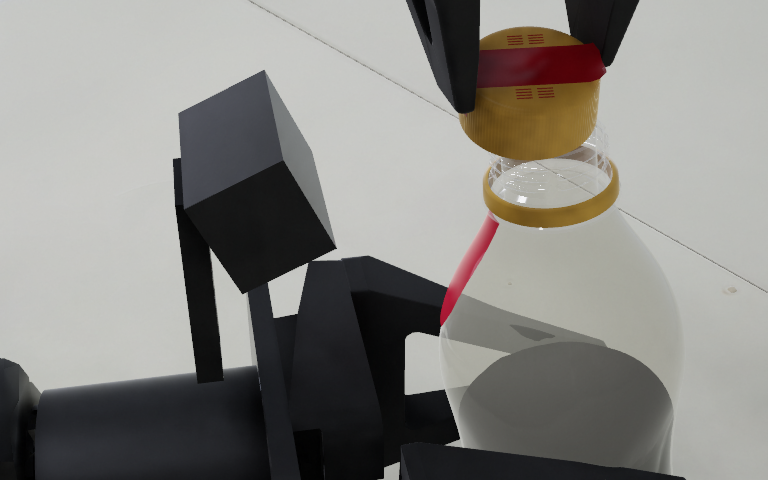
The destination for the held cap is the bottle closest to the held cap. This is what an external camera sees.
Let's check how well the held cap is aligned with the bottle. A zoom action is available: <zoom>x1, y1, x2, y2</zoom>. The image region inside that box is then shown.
<zoom>420, 10, 720, 310</zoom>
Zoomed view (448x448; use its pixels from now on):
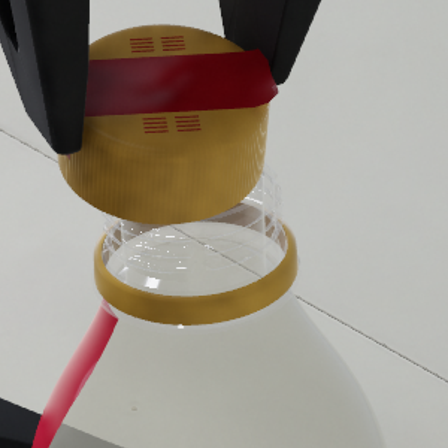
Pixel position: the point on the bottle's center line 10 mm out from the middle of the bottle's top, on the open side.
(185, 120)
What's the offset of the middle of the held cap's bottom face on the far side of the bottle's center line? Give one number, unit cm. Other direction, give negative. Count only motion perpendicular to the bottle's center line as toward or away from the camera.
-0.59
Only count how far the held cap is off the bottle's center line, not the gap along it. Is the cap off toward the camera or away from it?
toward
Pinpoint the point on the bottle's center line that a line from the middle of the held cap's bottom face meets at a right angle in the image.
(186, 131)
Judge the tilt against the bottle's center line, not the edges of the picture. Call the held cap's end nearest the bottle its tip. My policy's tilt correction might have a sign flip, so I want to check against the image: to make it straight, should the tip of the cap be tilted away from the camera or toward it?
The tip should be tilted toward the camera.
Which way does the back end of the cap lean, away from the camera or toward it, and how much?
Toward the camera, 12.6 degrees.
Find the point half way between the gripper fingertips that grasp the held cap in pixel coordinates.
(157, 102)
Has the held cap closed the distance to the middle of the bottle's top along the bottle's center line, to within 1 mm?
No
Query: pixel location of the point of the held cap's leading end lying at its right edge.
(264, 152)
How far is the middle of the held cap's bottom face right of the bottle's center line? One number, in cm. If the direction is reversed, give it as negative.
-0.40
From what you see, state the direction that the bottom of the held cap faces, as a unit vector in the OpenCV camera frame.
[0.05, 0.67, 0.74]
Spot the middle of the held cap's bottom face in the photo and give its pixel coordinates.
(160, 153)
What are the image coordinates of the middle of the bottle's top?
(189, 179)
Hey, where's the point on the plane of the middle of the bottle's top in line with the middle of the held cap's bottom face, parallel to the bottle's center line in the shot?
(164, 201)
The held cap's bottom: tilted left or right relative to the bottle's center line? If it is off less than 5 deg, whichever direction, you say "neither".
Left
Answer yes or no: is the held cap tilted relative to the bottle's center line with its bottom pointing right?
No
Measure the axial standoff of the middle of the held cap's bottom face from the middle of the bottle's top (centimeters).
0.81 cm
